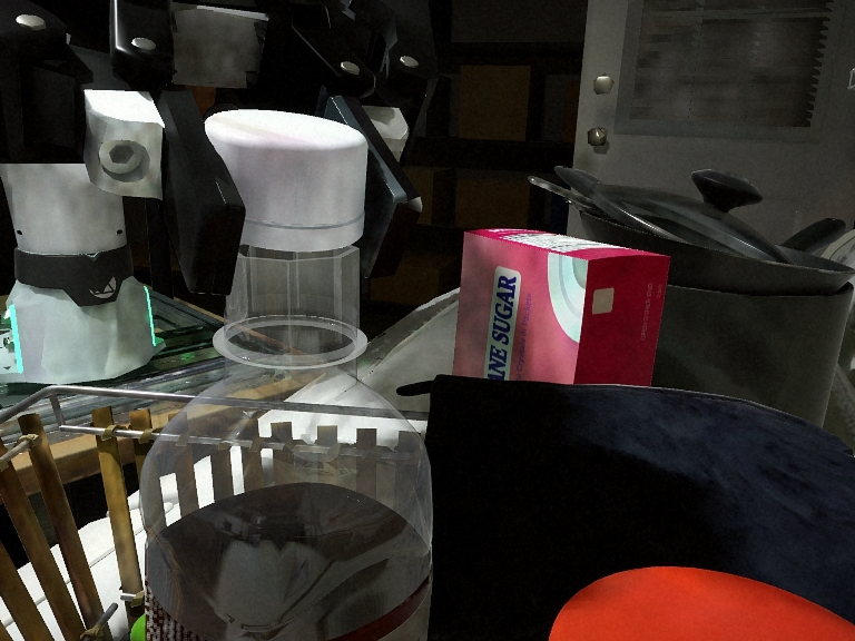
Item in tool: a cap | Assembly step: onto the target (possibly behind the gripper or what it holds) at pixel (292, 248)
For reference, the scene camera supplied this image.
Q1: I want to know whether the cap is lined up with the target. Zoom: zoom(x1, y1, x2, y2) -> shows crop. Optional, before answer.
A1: zoom(170, 60, 430, 320)
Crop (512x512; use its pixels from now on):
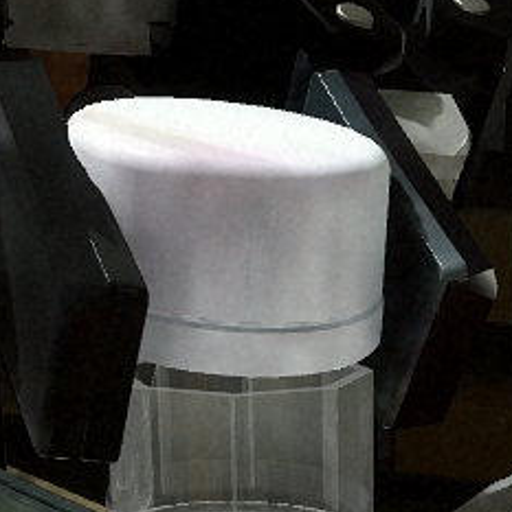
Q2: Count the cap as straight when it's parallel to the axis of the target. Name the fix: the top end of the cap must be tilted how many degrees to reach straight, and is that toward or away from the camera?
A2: 11 degrees away from the camera
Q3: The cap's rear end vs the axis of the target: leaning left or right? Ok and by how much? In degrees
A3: 5° right
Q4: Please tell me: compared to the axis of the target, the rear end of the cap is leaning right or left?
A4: Right
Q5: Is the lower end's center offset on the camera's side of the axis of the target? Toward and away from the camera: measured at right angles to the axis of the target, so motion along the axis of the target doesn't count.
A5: No
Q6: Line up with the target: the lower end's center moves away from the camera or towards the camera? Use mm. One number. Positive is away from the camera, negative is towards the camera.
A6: -3.3
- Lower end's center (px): (224, 321)
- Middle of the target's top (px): (240, 369)
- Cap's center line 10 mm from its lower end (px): (230, 226)
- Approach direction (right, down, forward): [-0.03, 0.96, 0.28]
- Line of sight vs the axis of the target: 79°
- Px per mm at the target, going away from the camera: 1.8
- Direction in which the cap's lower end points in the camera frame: [-0.15, 0.89, 0.44]
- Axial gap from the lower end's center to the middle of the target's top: 4.5 mm
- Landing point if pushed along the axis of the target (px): (226, 364)
